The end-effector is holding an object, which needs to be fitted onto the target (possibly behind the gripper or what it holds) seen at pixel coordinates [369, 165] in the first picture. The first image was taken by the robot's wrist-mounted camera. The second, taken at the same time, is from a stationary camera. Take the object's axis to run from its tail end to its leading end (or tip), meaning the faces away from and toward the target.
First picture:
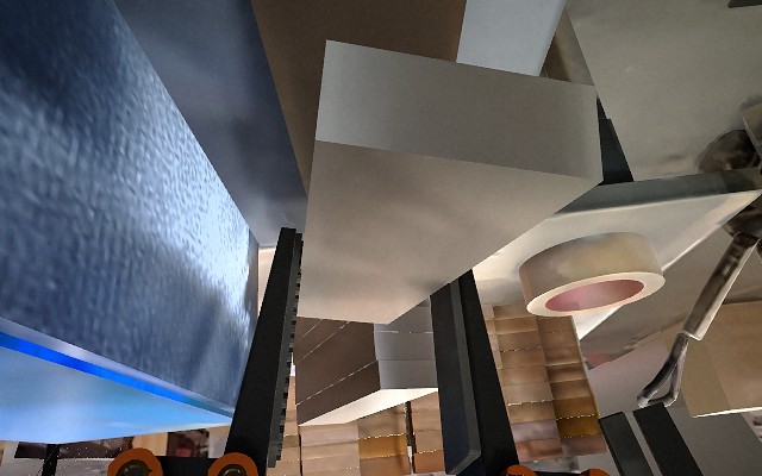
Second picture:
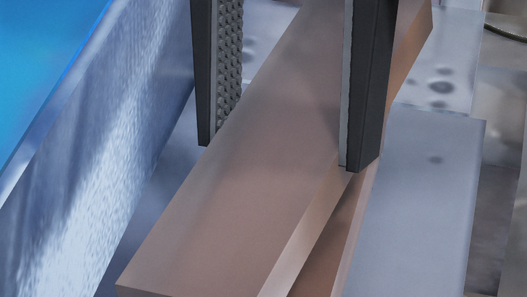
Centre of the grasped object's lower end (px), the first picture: (374, 231)
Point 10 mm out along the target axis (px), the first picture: (372, 192)
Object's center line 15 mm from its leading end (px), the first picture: (371, 275)
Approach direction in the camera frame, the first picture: [-0.10, -0.90, 0.43]
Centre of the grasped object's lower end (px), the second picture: (295, 160)
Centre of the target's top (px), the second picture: (299, 182)
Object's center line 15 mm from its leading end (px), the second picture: (290, 127)
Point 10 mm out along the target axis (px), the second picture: (301, 160)
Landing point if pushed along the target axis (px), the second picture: (291, 201)
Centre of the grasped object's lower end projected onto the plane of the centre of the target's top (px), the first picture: (369, 185)
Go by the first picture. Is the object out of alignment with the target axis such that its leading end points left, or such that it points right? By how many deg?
Right, 9.4°
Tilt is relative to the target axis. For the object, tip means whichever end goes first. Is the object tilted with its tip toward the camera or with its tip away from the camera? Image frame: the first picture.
It's tilted 7.2° with its tip toward the camera.
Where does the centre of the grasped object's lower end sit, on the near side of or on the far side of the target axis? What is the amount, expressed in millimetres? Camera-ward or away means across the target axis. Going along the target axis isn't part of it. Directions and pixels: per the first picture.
Far side, 11.9 mm
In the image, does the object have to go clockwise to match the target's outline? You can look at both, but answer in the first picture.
No.
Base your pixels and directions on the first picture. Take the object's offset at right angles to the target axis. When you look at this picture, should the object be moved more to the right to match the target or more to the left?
right
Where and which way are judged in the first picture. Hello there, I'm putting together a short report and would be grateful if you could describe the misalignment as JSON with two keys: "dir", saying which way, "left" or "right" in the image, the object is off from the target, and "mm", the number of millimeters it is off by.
{"dir": "left", "mm": 0.7}
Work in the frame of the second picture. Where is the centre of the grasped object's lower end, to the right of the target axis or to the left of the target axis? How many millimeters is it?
Left, 2.2 mm
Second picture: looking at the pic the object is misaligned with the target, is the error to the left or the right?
to the left
